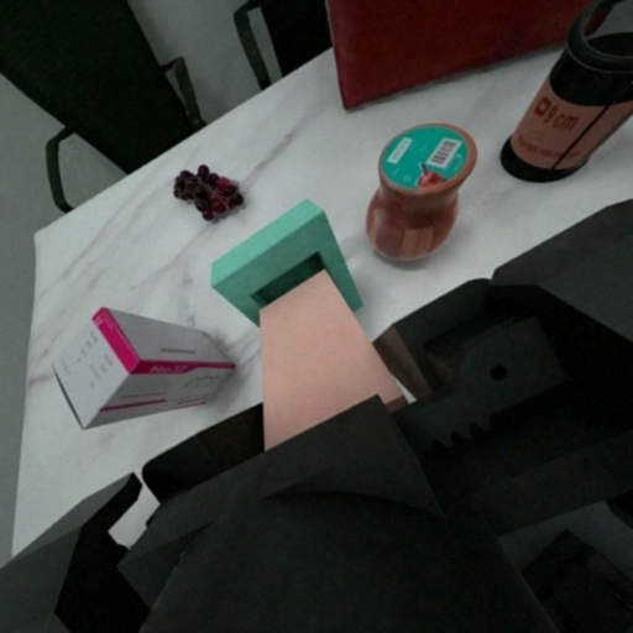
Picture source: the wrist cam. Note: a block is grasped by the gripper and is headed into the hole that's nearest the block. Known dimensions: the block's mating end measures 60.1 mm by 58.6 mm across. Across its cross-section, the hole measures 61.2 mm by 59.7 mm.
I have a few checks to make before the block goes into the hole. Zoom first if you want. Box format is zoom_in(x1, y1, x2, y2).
zoom_in(190, 210, 440, 460)
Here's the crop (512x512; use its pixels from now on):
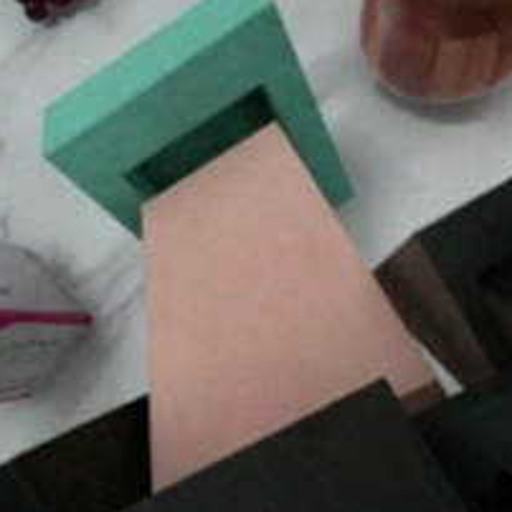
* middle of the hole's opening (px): (230, 181)

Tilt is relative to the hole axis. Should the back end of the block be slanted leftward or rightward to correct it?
It should be slanted rightward.

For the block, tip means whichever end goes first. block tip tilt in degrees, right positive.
5
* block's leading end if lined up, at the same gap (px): (236, 192)
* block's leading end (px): (245, 211)

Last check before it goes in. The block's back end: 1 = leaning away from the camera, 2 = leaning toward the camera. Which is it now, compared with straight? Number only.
2
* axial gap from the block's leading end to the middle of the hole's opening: 7.3 mm

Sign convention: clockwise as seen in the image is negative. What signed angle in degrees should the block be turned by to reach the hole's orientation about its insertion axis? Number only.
-2

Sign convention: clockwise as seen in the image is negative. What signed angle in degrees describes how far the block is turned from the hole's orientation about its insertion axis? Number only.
2

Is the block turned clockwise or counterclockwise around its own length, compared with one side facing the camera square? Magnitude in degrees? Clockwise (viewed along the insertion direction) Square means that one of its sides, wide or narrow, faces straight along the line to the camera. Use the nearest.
counterclockwise, 15 deg
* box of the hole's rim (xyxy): [120, 80, 318, 258]

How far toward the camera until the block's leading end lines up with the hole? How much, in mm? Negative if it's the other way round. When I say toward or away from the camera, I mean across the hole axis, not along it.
+11.7

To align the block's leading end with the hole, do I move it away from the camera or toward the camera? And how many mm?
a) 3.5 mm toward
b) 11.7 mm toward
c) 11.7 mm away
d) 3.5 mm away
b
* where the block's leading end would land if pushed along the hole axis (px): (240, 201)
